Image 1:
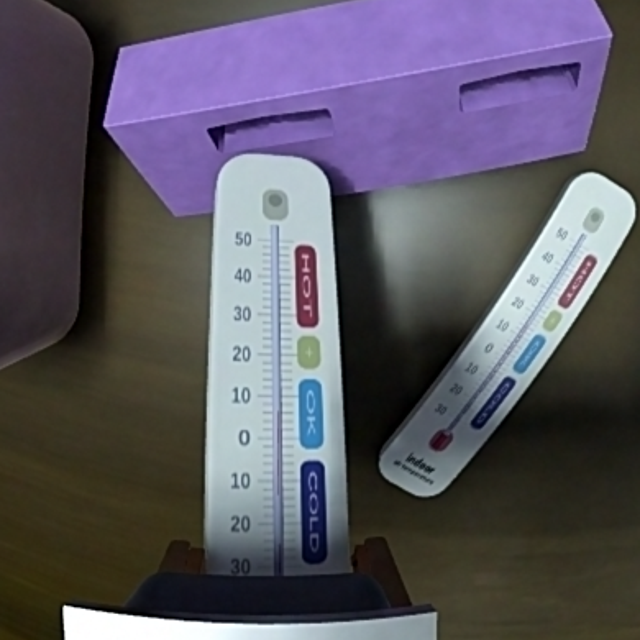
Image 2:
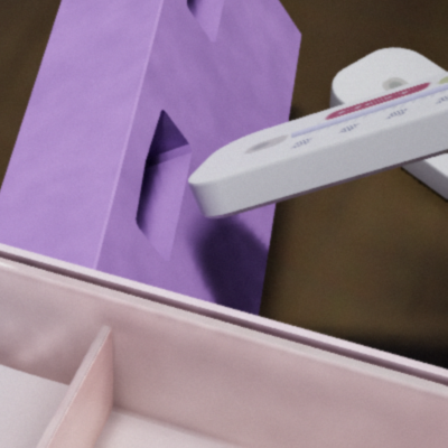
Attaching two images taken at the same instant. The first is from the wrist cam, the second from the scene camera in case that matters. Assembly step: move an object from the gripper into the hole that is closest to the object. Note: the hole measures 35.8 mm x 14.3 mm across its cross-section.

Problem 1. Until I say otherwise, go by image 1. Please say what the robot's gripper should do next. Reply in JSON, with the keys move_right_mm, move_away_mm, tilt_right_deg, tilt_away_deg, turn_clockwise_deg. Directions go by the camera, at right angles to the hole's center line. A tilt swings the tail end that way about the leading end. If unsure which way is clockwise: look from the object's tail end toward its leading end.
{"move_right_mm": -0.2, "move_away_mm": -3.5, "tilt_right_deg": 0, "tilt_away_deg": -2, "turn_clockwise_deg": -24}
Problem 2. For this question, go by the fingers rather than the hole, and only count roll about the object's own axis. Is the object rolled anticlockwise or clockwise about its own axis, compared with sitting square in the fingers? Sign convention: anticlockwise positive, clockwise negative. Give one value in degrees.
-11
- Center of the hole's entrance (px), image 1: [271, 131]
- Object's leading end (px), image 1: [271, 161]
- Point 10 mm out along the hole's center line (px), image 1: [271, 160]
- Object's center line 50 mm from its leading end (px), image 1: [274, 334]
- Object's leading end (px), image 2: [205, 184]
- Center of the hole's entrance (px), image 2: [163, 182]
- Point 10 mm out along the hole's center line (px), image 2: [204, 168]
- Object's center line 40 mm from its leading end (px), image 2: [383, 129]
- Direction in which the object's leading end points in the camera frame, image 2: [-0.82, 0.27, 0.51]
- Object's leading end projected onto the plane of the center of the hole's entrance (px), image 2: [171, 195]
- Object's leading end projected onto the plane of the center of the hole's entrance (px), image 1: [271, 138]
